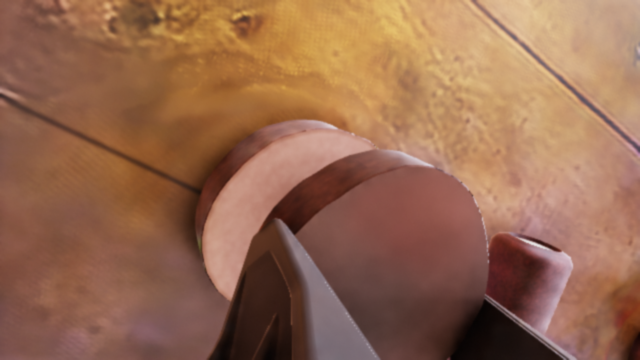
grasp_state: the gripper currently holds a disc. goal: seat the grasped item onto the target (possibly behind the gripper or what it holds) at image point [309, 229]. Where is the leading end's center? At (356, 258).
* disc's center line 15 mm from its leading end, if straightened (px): (380, 281)
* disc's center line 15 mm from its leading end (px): (378, 284)
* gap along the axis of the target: 21.5 mm
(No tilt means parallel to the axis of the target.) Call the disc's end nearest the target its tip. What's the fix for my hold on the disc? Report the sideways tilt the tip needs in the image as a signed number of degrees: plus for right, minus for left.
-2°
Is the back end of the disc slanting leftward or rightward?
It slants leftward.
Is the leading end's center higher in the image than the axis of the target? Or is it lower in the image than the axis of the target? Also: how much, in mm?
lower, 2.0 mm
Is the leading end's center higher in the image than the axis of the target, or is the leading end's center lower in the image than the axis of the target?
lower
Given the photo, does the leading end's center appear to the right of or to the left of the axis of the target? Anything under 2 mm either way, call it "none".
right
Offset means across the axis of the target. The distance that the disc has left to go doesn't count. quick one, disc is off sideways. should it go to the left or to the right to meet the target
to the left
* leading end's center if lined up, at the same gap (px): (334, 255)
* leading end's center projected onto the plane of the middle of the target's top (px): (329, 232)
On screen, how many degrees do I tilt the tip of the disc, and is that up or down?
2°, down
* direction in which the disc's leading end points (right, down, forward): [-0.31, -0.30, 0.90]
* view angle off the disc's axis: 35 degrees
